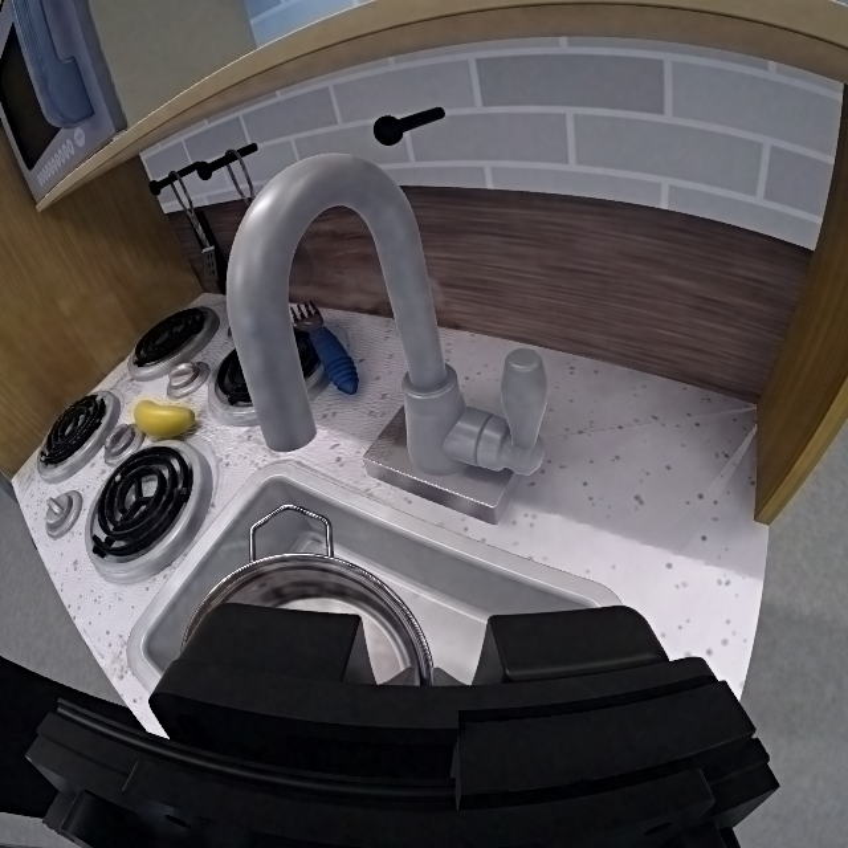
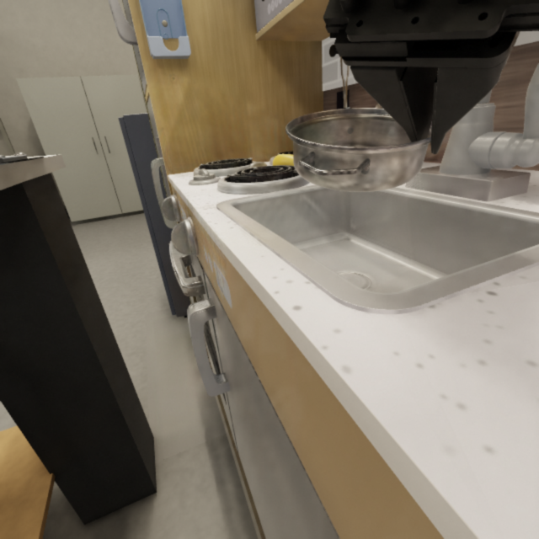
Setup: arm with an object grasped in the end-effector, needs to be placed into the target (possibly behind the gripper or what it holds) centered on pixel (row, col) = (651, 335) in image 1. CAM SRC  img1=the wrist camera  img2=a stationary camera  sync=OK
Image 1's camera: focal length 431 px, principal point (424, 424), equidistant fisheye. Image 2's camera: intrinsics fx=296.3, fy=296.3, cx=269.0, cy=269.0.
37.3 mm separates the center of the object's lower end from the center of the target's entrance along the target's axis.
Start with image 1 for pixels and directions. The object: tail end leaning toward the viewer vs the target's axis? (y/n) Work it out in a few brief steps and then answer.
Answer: Leading end at (316, 679)
10 mm back along its center line: (310, 679)
If it were straight, that would be at (307, 675)
The difference has a component of 4.9 px toward the viewer
At about 2.24 px/mm, that's 4.9 / 2.24 = 2.2 mm
Its tail end leans asin(2.2 / 10) = 13° that way, so its leading end points away from the viewer
Final answer: Yes
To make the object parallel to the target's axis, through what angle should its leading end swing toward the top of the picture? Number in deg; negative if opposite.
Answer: -5
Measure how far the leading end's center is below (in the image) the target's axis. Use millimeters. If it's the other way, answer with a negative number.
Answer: 16.7
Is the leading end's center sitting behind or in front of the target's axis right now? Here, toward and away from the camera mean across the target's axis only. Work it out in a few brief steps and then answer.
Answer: Image 1: leading end at (316, 679), target at (335, 651)
Image 2: leading end at (354, 169), target at (355, 211)
Let g be the gap along the axis, d the offset away from image 1's camera, and s the offset downward in image 1
s ≈ 16.7 mm
In image 1 it looks -0.2 mm out along the axis: 0.41 g + 0.91 d - 0.08 s = -0.2
In image 2 it looks 29.9 mm out along the axis: 0.96 g + 0.2 d - 0.18 s = 29.9
Solving: g = 37.5 mm, d = -15.7 mm
Final answer: In front
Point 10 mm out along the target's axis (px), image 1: (328, 646)
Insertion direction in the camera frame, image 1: [0.17, 0.67, 0.72]
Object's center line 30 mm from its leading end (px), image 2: (359, 125)
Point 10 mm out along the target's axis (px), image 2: (355, 199)
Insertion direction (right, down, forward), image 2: [0.09, 0.90, 0.43]
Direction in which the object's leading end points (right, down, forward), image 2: [0.06, 0.77, 0.63]
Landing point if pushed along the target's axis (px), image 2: (352, 218)
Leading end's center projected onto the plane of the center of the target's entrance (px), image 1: (345, 692)
